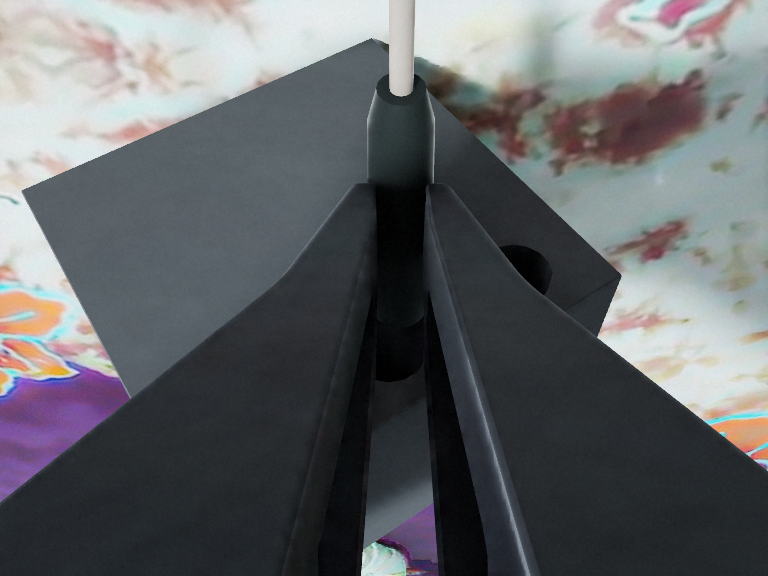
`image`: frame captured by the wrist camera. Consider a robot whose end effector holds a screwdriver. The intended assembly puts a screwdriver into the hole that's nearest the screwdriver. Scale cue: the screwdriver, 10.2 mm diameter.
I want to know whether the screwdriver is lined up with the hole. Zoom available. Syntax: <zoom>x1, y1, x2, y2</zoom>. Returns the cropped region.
<zoom>180, 160, 500, 480</zoom>
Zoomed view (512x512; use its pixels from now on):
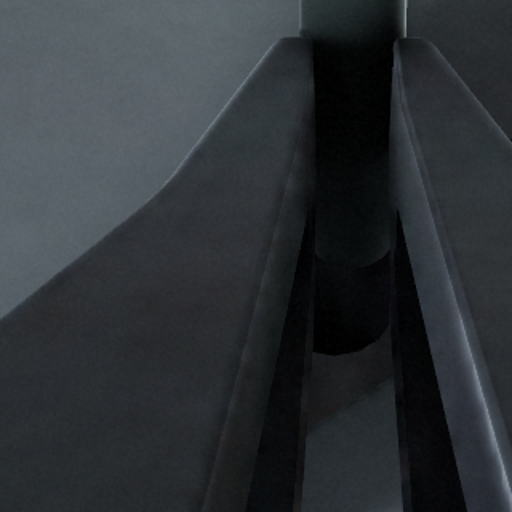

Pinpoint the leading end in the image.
[350, 239]

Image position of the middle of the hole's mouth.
[334, 300]

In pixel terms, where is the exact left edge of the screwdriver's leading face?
[309, 240]

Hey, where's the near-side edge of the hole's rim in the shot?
[334, 355]

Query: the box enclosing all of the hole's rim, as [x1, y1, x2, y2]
[272, 248, 396, 355]

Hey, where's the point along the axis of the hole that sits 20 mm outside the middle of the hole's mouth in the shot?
[331, 190]

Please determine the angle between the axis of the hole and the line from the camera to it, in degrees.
30°

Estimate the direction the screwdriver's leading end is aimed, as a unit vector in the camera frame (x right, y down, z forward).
[0.01, 0.56, 0.83]

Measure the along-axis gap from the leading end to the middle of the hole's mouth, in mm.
2 mm

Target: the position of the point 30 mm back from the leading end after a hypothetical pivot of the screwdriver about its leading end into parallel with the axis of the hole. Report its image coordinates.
[349, 50]

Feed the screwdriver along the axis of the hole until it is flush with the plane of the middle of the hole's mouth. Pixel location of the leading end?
[350, 250]

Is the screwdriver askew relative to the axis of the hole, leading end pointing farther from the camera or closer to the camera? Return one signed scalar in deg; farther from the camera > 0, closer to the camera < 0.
1

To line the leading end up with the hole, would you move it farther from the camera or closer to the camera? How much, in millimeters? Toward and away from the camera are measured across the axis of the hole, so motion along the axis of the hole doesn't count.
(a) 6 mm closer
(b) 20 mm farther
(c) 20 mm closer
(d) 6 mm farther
a

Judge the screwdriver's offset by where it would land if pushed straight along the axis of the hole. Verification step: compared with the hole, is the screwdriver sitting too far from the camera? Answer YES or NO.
YES
